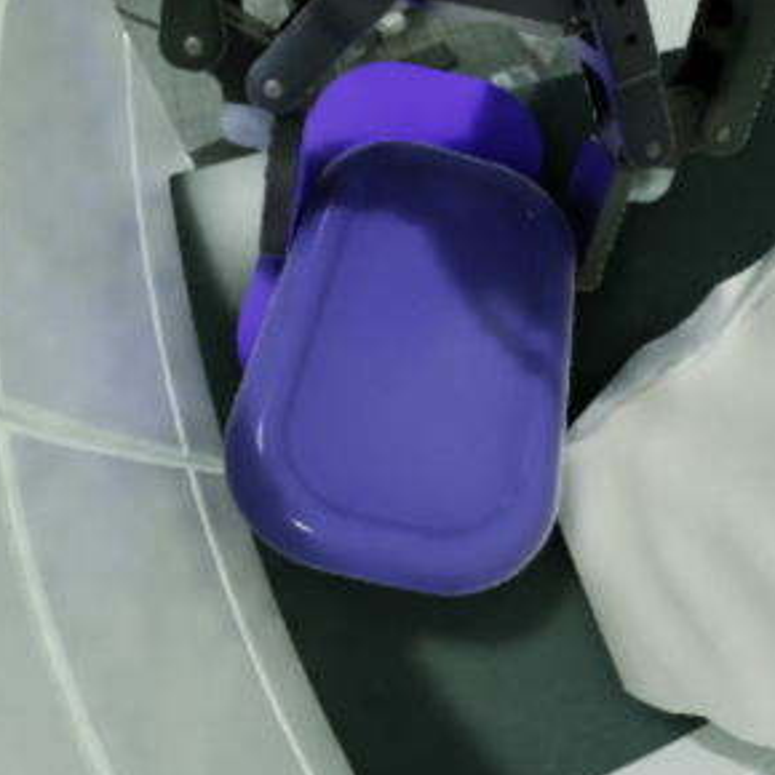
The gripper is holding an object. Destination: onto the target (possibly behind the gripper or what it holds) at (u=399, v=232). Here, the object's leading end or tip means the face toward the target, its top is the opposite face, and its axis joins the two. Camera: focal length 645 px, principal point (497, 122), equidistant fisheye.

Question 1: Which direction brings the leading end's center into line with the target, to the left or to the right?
left

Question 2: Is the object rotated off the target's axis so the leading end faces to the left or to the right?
left

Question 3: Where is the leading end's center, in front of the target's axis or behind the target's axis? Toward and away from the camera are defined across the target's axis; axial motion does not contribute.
in front

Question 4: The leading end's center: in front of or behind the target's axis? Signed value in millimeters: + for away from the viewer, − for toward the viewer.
-32.6

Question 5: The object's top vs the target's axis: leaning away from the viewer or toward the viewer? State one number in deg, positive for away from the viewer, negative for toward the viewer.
13

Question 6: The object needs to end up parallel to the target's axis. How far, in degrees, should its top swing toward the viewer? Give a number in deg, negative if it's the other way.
13

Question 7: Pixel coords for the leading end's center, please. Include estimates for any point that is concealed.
(422, 338)

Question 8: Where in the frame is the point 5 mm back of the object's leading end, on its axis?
(426, 328)

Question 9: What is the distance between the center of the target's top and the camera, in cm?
17.3 cm

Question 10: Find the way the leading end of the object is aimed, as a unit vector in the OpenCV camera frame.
[-0.29, 0.68, 0.67]

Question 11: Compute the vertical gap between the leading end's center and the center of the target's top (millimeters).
17.4 mm

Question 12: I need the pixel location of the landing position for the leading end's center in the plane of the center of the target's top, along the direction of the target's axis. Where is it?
(420, 353)
